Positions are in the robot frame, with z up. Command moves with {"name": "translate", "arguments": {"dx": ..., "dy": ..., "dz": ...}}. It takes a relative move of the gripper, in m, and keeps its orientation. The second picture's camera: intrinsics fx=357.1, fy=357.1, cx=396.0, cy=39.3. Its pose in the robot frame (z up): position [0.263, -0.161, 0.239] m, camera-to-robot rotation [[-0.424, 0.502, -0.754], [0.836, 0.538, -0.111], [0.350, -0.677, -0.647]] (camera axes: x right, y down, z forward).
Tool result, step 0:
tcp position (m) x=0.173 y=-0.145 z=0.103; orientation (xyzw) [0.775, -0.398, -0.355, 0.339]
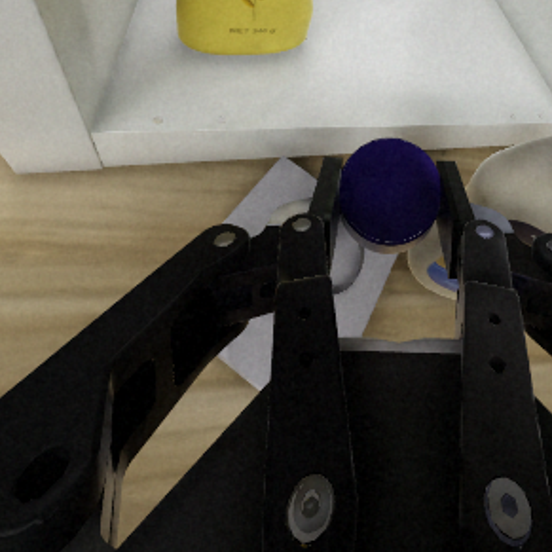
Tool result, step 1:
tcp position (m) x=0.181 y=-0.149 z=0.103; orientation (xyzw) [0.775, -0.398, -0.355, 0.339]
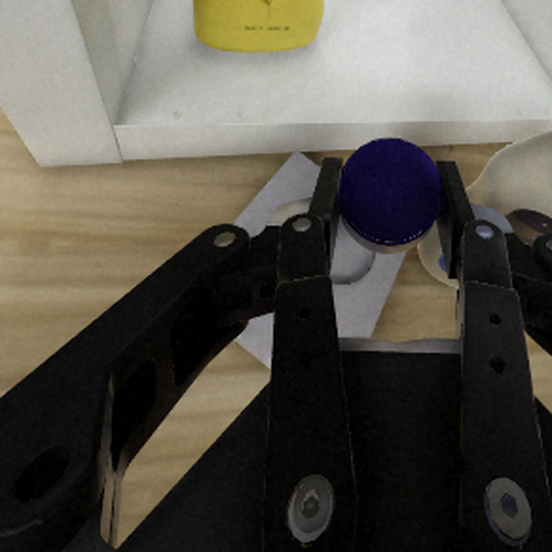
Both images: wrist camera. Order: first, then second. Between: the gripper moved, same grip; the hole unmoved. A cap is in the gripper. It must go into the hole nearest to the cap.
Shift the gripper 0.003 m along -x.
{"name": "translate", "arguments": {"dx": -0.003, "dy": 0.000, "dz": 0.000}}
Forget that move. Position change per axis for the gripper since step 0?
x=0.008 y=-0.004 z=0.000
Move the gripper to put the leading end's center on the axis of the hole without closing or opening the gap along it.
{"name": "translate", "arguments": {"dx": -0.007, "dy": -0.001, "dz": 0.000}}
